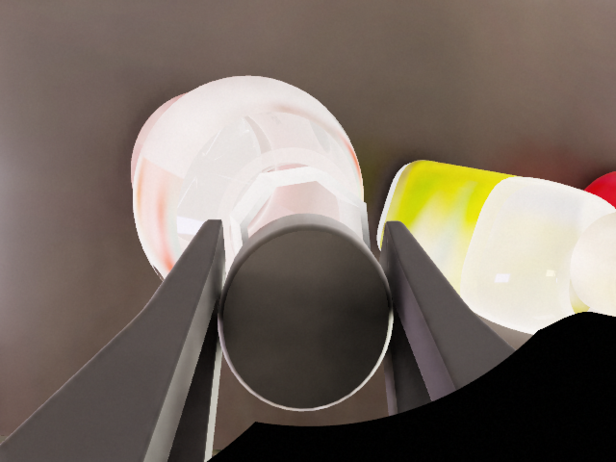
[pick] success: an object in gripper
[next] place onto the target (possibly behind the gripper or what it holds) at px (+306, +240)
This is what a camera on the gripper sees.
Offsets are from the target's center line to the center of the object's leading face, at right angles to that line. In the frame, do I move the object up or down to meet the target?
up
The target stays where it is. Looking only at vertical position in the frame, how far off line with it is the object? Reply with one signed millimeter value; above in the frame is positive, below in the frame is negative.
-10 mm
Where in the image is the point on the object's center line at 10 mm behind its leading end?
(305, 312)
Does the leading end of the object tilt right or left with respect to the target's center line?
Right
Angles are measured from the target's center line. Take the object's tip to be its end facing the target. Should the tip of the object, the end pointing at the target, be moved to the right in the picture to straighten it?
No
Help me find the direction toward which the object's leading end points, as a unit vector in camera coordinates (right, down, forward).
[-0.04, -0.13, 0.99]
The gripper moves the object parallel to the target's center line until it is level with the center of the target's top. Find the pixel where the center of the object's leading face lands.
(296, 292)
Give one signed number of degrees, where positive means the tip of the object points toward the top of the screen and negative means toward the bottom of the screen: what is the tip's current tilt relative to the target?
-3
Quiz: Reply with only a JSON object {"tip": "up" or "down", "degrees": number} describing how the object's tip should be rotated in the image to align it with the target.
{"tip": "up", "degrees": 3}
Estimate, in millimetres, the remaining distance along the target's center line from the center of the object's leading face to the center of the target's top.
5 mm
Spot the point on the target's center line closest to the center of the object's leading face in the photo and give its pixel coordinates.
(313, 246)
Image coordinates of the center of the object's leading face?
(303, 299)
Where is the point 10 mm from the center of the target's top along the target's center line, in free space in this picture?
(321, 251)
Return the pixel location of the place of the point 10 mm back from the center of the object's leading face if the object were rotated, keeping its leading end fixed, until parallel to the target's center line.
(317, 315)
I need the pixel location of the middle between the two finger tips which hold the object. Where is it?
(303, 242)
